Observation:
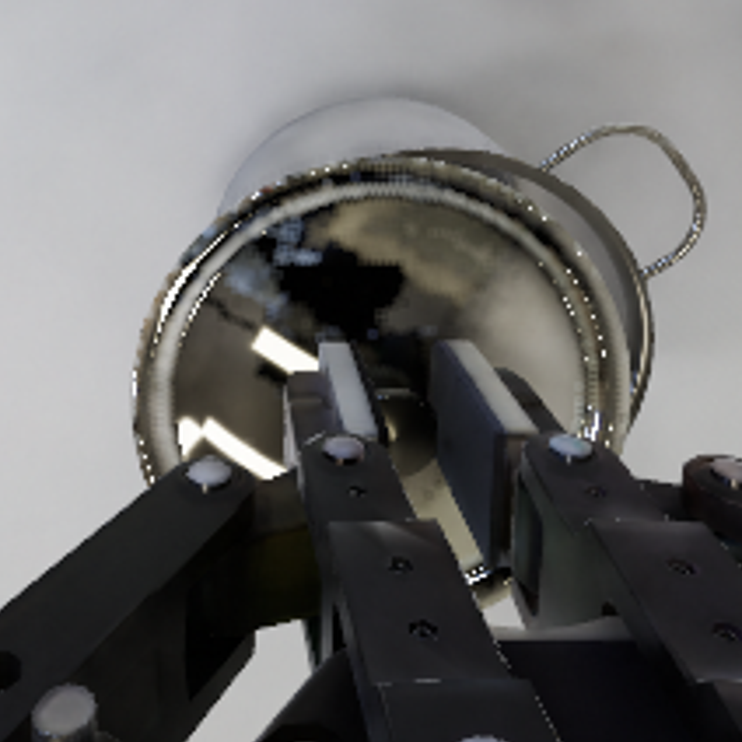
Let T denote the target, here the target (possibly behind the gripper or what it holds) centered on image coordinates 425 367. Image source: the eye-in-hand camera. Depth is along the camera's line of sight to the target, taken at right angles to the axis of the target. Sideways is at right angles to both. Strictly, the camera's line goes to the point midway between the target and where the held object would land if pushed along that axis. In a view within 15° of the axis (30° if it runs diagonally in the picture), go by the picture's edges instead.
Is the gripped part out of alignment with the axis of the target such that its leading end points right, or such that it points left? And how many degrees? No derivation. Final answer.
left, 4°
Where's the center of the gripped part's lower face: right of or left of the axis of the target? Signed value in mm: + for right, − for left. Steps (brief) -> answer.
Leading end at (376, 399), target at (425, 367)
Gap along the axis ≈ 9.7 mm
Pushed straight on, it lands at (367, 376)
Its miss has a component of 56.3 px left
Scale that way ≈ 4.81 px/mm
Offset = 56.3 / 4.81 = 11.7 mm
So: -11.7
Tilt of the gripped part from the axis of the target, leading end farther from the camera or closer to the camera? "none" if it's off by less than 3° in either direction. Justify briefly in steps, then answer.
If it were straight, the gripped part would be seen about 32° from end-on
It's seen about 24° from end-on
Its back end leans 32 - 24 = 8° closer to the camera, so its leading end points farther from the camera
So: farther
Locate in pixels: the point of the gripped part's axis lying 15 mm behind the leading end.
(391, 430)
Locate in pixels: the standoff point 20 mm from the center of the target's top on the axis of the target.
(449, 418)
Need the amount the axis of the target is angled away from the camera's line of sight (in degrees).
31°
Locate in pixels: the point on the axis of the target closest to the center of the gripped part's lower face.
(436, 390)
